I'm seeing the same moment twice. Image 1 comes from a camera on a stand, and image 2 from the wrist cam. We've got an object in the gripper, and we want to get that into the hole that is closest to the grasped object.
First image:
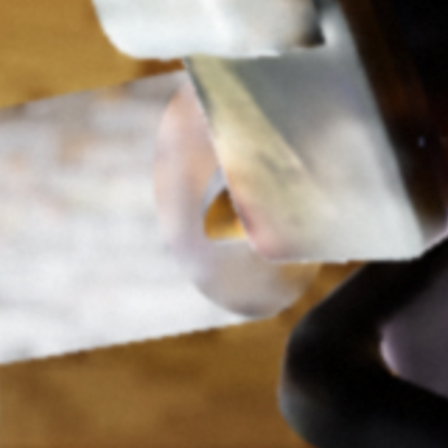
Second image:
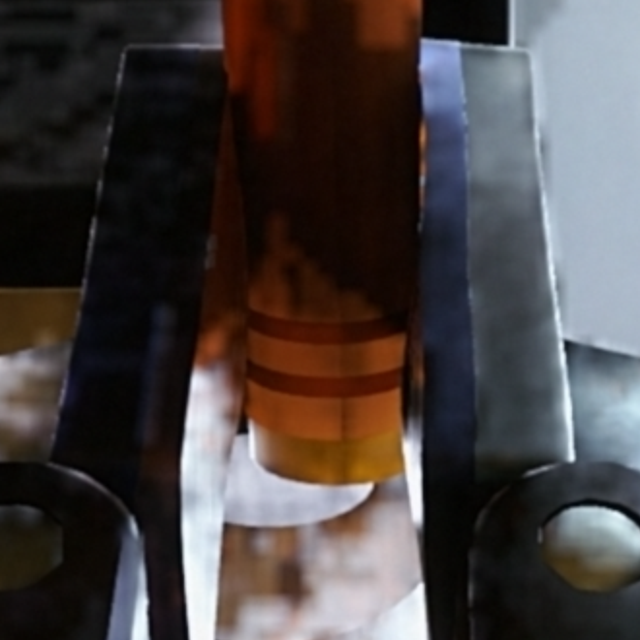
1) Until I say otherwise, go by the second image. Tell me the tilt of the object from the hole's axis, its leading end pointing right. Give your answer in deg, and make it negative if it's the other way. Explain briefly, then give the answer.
Leading end at [334, 458]
30 mm back along its center line: [324, 120]
If it were straight, that would be at [323, 125]
The difference has a component of 1.1 px right
At about 16.65 px/mm, that's 1.1 / 16.65 = 0.1 mm
Its rear end leans asin(0.1 / 30) = 0° that way
=> 0
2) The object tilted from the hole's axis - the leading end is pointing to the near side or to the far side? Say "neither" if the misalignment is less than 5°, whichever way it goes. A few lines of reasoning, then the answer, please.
Leading end at [334, 458]
30 mm back along its center line: [324, 120]
If it were straight, that would be at [323, 125]
The difference has a component of 4.3 px to the far side
At about 11.55 px/mm, that's 4.3 / 11.55 = 0.4 mm
Its rear end leans asin(0.4 / 30) = 1° that way, so its leading end points to the near side
=> neither
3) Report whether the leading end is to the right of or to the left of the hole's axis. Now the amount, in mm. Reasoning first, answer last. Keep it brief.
Leading end at [334, 458], hole at [270, 478]
Gap along the axis ≈ 2.0 mm
Pushed straight in, it lands at [335, 478]
Its miss has a component of 64.6 px right
Scale that way ≈ 14.9 px/mm
Offset = 64.6 / 14.9 = 4.3 mm
=> 4.3 mm right
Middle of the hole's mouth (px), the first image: [243, 190]
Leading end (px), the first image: [233, 208]
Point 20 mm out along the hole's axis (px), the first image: [387, 163]
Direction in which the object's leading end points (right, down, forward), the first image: [-0.72, 0.12, 0.68]
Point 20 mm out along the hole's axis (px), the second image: [259, 267]
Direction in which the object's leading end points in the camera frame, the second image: [0.04, 0.84, 0.53]
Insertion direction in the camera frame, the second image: [0.04, 0.84, 0.54]
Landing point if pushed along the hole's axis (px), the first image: [219, 211]
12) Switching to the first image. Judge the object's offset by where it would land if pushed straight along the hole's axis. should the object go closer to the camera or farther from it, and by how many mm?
farther from the camera, 4.0 mm
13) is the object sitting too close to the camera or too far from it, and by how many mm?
too close to the camera, 4.0 mm
